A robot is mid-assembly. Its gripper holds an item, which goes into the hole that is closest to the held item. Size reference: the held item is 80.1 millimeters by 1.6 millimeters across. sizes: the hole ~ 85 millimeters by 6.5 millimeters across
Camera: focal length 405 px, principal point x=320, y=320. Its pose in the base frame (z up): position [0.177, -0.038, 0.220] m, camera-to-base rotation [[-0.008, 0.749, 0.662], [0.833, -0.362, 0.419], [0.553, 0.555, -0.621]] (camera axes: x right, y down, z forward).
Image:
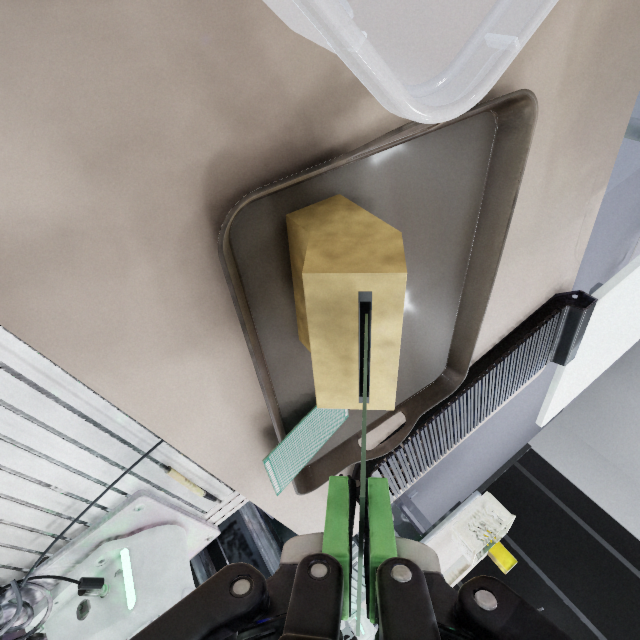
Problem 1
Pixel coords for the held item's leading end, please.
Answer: x=364, y=372
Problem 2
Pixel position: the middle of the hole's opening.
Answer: x=364, y=354
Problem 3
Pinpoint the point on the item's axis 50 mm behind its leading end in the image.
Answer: x=363, y=431
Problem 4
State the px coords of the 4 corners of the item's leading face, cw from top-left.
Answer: x=365, y=313, x=368, y=313, x=364, y=423, x=361, y=423
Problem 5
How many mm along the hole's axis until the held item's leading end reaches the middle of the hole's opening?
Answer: 14.4 mm
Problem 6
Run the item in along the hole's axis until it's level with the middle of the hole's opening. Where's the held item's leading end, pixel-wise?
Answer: x=364, y=355
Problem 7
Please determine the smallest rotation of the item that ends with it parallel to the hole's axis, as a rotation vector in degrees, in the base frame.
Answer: [-2, 10, 8]
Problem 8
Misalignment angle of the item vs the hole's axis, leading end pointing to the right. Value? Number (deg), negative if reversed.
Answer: 1
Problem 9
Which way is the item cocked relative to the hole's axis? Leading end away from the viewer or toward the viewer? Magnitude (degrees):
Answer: Away, 13 deg
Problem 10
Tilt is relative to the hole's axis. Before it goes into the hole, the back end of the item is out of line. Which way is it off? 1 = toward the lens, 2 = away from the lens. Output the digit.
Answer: 1
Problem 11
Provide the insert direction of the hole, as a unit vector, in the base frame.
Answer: [0.00, 0.62, -0.79]
